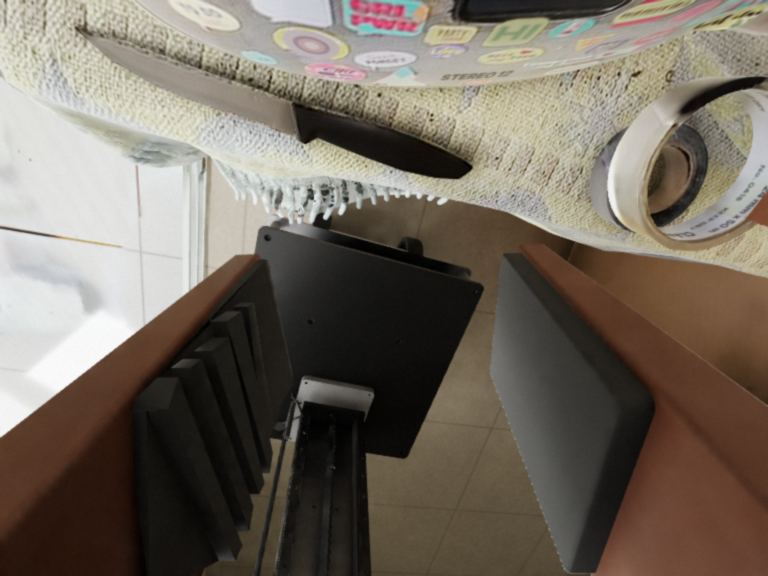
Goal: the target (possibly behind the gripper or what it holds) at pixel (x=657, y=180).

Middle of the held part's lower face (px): (683, 162)
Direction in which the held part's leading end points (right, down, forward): [-0.08, -0.47, 0.88]
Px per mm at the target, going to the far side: 1.4
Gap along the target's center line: 12.0 mm
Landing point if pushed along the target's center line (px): (668, 160)
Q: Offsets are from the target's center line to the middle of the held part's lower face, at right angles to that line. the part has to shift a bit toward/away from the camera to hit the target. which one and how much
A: toward, 1.3 mm
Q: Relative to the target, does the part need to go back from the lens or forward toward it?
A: Forward toward the lens, 1.3 mm.
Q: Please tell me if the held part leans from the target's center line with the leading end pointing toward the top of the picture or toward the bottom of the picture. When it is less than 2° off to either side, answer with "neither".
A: Up
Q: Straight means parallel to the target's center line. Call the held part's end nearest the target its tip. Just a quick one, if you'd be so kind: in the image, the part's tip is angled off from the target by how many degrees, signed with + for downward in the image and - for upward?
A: -3°
